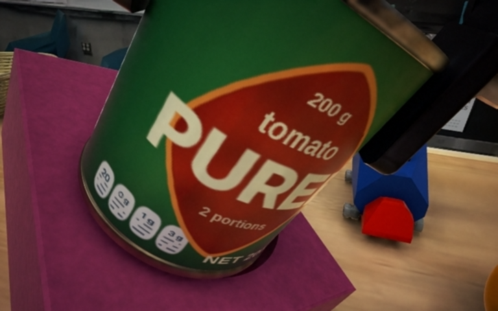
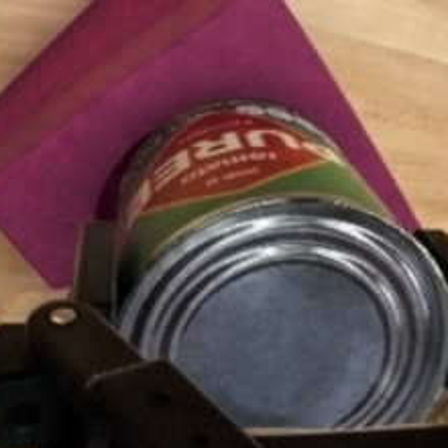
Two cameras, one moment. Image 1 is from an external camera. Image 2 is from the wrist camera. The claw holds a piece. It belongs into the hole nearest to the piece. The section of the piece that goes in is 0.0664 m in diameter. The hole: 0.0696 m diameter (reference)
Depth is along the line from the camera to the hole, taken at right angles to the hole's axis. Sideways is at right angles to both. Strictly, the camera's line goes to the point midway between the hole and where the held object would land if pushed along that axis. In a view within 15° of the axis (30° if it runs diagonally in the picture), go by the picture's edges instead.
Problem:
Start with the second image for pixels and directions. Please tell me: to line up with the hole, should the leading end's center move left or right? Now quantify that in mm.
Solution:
6.5 mm left
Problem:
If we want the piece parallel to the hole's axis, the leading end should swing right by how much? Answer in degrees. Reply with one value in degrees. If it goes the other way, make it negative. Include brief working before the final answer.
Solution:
Leading end at [237, 215]
50 mm back along its center line: [266, 302]
If it were straight, that would be at [280, 299]
The difference has a component of 13.6 px left
At about 4.65 px/mm, that's 13.6 / 4.65 = 2.9 mm
Its rear end leans asin(2.9 / 50) = 3° that way, so its leading end points right
So: -3
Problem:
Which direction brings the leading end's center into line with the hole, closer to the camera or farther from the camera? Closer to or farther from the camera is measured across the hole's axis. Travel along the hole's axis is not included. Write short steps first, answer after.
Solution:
The second image: leading end at [237, 215], hole at [219, 231]
The first image: leading end at [184, 188], hole at [196, 189]
Let g be the gap along the axis, d the offset away from the second image's camera, and s the offset to the right in the second image
s ≈ 6.5 mm
In the second image it looks -2.0 mm out along the axis: 0.41 g + 0.91 d - 0.03 s = -2.0
In the first image it looks -1.8 mm out along the axis: 0.78 g + 0.52 d - 0.35 s = -1.8
Solving: g = 2.8 mm, d = -3.2 mm
So: Farther
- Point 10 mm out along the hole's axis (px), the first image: [207, 169]
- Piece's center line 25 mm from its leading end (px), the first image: [220, 134]
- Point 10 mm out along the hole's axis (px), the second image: [225, 245]
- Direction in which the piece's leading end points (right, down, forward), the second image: [-0.05, -0.42, 0.91]
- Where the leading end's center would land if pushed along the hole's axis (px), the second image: [235, 212]
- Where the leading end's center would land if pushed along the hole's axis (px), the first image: [181, 194]
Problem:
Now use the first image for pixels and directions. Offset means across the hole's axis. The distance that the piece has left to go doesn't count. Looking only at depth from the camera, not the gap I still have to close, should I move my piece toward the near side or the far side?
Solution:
Toward the far side.
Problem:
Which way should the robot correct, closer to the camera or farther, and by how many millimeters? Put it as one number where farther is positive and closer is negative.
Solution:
+6.2 mm
